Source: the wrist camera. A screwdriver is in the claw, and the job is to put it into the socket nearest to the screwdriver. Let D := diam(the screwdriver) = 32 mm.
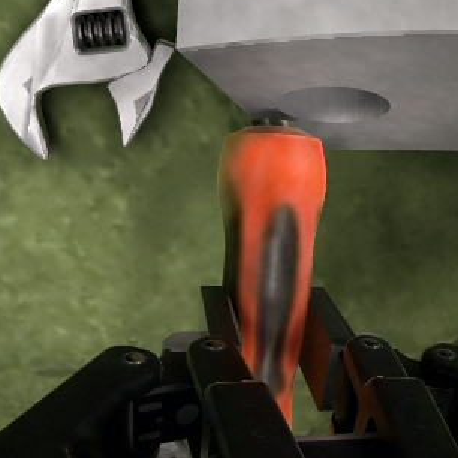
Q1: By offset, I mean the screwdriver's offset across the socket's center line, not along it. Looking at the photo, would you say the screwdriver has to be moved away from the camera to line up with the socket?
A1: No
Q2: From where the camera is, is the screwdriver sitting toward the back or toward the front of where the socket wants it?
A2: back
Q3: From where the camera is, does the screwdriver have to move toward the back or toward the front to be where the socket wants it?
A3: front
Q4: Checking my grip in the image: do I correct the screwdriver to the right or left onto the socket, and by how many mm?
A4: Right, 17.4 mm
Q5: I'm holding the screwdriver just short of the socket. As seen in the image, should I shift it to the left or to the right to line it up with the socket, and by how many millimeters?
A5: To the right, 17.4 mm
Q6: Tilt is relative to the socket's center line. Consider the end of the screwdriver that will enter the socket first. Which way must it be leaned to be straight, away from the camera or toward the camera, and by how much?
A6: Away from the camera, 8°
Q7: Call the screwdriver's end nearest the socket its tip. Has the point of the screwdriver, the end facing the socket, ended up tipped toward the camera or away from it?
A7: Toward the camera
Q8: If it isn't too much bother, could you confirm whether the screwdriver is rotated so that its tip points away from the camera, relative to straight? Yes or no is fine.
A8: No
